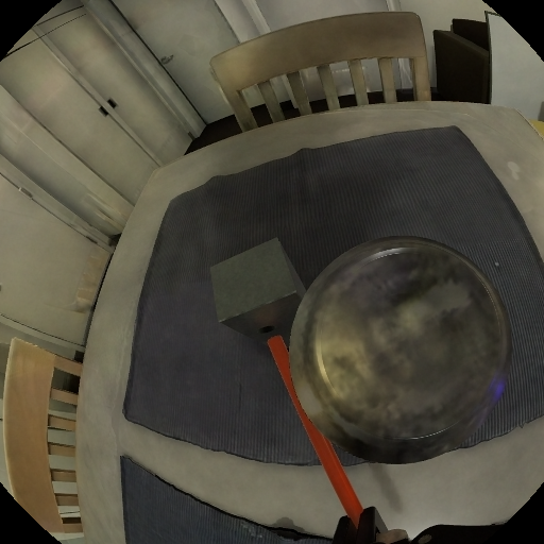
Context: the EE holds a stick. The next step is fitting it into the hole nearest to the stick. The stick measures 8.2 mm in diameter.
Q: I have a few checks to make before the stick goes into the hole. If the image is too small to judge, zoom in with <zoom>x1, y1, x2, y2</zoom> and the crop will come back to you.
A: <zoom>210, 290, 320, 400</zoom>
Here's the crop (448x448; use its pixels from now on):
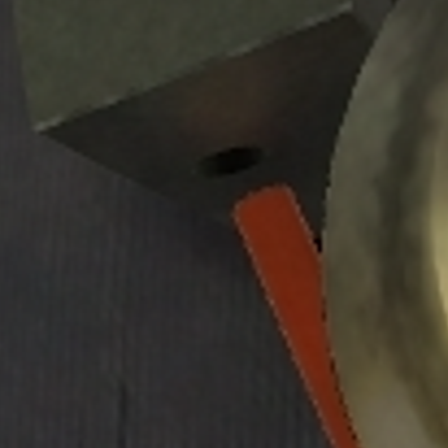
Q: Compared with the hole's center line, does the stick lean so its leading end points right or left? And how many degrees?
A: 7° left
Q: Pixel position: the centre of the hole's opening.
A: [231, 161]
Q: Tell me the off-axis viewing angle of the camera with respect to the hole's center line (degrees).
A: 71
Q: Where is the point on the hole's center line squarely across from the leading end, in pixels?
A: [242, 205]
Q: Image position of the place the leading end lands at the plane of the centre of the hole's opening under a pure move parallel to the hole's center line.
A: [249, 157]
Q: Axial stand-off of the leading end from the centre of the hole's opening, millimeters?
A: 6.4 mm
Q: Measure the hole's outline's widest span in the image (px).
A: 78
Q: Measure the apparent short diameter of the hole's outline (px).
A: 25
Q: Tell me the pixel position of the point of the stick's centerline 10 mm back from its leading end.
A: [290, 267]
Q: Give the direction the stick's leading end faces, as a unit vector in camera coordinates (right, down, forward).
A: [-0.37, -0.74, 0.57]
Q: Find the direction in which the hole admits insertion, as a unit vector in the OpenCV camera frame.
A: [-0.25, -0.81, 0.53]
